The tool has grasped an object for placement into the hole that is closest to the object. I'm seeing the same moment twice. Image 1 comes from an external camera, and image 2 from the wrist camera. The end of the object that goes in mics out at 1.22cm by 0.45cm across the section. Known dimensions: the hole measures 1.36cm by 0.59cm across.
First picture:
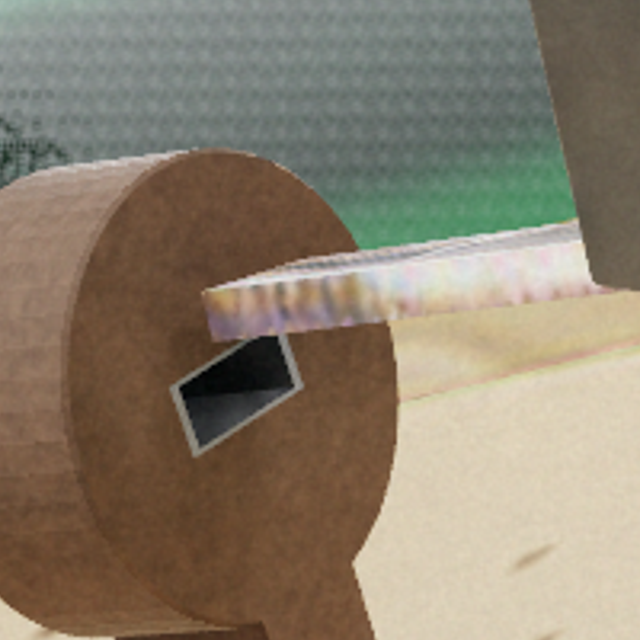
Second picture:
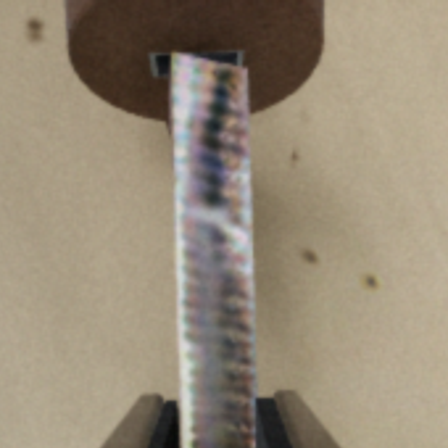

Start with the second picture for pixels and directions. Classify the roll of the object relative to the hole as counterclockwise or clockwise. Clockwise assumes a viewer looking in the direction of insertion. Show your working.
Across its leading end, its midline runs from (169,60) to (244,66)
Matched to the hole, that would run from (169,64) to (245,62)
So it's rolled about 10° clockwise
=> Clockwise

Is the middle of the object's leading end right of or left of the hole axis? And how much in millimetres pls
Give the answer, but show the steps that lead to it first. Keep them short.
Leading end at (207,63), hole at (196,64)
Gap along the axis ≈ 3.7 mm
Pushed straight in, it lands at (206,37)
Its miss has a component of 10.9 px right
Scale that way ≈ 6.11 px/mm
Offset = 10.9 / 6.11 = 1.8 mm
=> 1.8 mm right

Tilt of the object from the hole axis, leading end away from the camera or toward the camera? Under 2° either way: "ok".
ok

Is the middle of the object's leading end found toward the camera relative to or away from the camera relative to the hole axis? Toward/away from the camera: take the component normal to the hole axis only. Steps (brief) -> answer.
The second picture: leading end at (207,63), hole at (196,64)
The first picture: leading end at (252,301), hole at (237,387)
Let g be the gap along the axis, d the offset away from the second picture's camera, and s the offset to the right in the second picture
s ≈ 1.8 mm
In the second picture it looks -0.1 mm out along the axis: 0.88 g + 0.47 d = -0.1
In the first picture it looks -7.4 mm across the axis (down is positive): 0.94 d - 0.35 s = -7.4
Solving: g = 3.7 mm, d = -7.2 mm
=> Toward
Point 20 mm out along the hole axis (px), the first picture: (402,371)
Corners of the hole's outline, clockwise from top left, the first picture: (177,387), (273,326), (295,387), (200,449)
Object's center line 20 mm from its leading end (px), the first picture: (416,280)
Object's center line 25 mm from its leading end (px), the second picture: (211,230)
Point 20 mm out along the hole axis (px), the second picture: (200,190)
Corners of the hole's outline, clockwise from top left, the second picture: (154,55), (237,52), (235,73), (158,75)
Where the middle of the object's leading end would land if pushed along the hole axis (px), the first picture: (222,304)
